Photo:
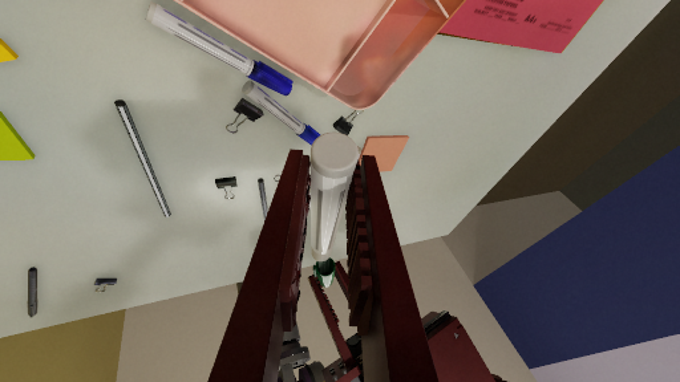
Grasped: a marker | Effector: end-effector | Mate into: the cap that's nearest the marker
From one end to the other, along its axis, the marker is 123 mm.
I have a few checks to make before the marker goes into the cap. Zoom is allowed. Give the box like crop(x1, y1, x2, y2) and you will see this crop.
crop(240, 180, 380, 320)
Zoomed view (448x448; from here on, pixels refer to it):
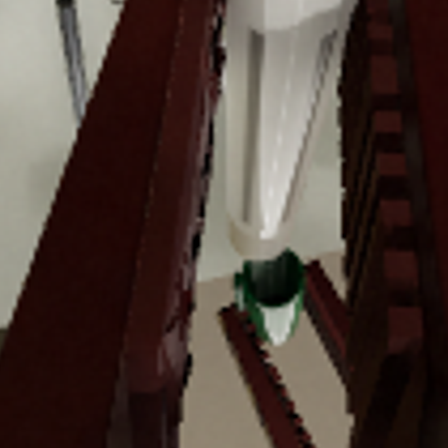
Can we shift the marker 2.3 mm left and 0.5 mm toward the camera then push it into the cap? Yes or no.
No. That move goes the wrong way. Tilt the marker's tail end 3° left and 7° away from the camera, pivoting on its leading end. Move the marker 2.3 mm right and 0.5 mm toward the camera. Then guide it straight in.
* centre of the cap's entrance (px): (272, 275)
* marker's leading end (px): (259, 231)
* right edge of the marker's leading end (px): (290, 228)
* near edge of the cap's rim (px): (275, 304)
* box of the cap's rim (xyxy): [244, 247, 301, 304]
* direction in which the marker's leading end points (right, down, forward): [-0.10, 0.44, 0.89]
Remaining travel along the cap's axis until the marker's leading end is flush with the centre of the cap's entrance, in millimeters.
Can't tell exactly from this far: about 26 to 49 mm. A closer look would help.
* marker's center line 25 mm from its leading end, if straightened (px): (255, 186)
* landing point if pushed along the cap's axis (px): (263, 274)
